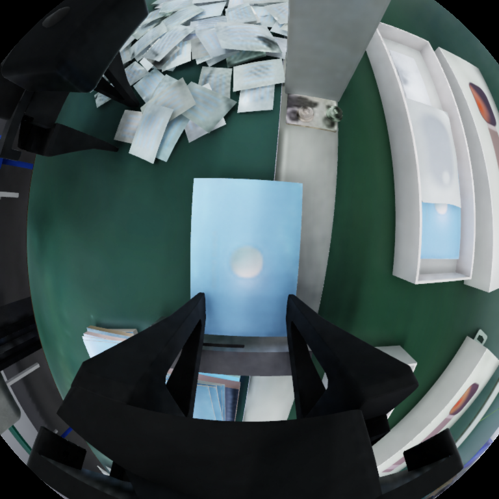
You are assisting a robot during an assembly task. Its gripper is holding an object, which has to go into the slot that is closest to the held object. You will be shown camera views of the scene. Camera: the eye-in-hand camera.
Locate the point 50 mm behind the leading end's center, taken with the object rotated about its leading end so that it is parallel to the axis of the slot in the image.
[237, 248]
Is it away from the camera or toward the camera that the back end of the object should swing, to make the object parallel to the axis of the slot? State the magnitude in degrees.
Away, 1°
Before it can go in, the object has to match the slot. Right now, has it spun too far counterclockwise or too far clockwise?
counterclockwise
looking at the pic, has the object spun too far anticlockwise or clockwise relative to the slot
anticlockwise
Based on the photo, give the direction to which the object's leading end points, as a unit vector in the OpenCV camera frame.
[-0.05, 0.99, 0.10]
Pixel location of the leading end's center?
[241, 335]
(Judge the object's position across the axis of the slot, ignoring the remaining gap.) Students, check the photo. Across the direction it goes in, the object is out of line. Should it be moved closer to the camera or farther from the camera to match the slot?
Farther
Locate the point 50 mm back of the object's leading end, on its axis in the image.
[245, 248]
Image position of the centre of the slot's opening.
[195, 343]
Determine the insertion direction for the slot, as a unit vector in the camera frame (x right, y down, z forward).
[0.04, 0.99, 0.09]
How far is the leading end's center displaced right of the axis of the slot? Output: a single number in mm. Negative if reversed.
28
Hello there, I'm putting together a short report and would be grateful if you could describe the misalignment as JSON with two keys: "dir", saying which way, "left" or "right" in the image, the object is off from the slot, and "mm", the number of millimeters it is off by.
{"dir": "right", "mm": 28}
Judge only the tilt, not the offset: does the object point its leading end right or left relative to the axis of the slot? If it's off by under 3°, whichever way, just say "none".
Left
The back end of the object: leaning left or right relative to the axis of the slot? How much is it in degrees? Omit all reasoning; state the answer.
Right, 5°
